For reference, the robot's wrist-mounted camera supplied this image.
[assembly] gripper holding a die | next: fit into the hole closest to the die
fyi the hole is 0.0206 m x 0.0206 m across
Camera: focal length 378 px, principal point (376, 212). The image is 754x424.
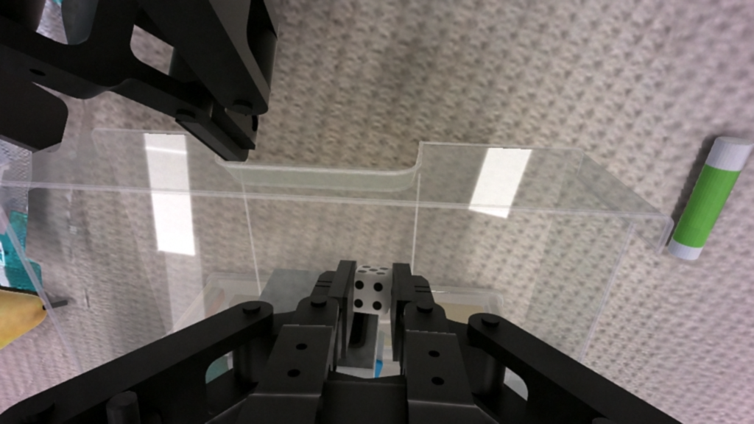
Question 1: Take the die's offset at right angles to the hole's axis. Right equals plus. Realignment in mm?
-13.7 mm

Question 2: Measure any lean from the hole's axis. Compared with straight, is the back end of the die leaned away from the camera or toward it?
Away from the camera

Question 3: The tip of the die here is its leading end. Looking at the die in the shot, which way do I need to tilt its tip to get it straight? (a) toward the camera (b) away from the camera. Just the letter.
b

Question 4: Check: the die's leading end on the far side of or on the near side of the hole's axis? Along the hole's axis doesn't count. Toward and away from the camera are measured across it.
Far side

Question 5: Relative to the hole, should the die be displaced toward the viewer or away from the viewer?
Toward the viewer

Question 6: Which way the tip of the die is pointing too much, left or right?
It points too much to the left.

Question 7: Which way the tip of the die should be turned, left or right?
It should be turned to the right.

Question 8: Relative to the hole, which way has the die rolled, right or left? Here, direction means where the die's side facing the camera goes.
Left

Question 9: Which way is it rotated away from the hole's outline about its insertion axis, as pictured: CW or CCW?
CW

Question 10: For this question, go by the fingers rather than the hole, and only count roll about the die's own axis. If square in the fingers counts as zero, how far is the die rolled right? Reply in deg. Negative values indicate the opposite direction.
-10.2
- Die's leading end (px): (371, 307)
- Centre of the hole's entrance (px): (337, 323)
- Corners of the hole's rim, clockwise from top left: (318, 304), (365, 307), (359, 344), (306, 340)
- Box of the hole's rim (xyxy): [306, 304, 365, 344]
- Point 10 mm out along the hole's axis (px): (337, 304)
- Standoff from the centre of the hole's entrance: 0.57 cm
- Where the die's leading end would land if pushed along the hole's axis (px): (371, 318)
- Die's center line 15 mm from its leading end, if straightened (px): (372, 278)
